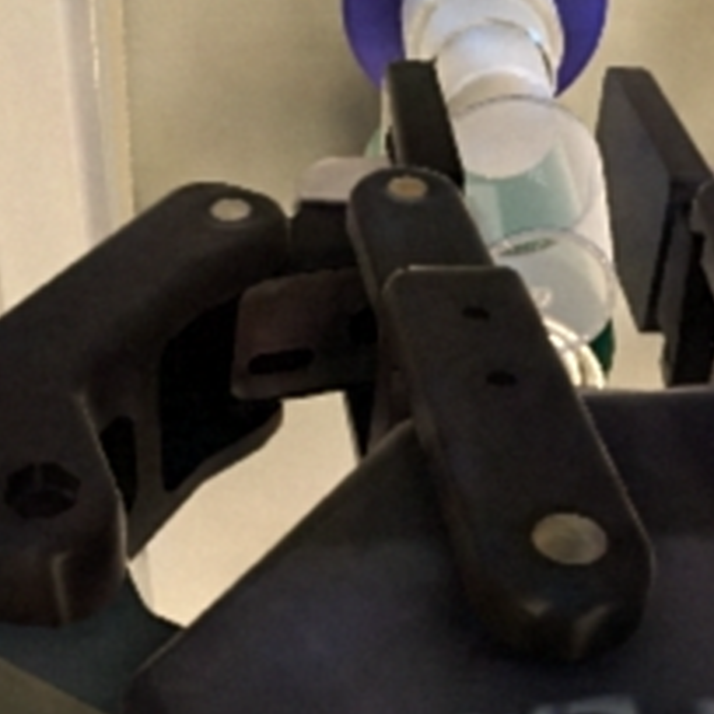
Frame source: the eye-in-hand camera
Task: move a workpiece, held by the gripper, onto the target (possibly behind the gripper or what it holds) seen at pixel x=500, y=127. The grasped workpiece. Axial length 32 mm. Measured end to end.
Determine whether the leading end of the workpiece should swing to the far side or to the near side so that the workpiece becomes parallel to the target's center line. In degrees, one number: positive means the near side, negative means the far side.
+1

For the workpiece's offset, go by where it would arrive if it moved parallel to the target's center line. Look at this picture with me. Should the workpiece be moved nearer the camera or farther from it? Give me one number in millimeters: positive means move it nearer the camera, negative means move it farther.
+2.9 mm
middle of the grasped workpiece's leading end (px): [511, 177]
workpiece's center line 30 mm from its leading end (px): [539, 291]
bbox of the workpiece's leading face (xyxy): [420, 93, 601, 255]
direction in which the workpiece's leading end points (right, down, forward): [0.01, -0.40, 0.92]
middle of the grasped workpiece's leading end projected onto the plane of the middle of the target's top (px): [504, 144]
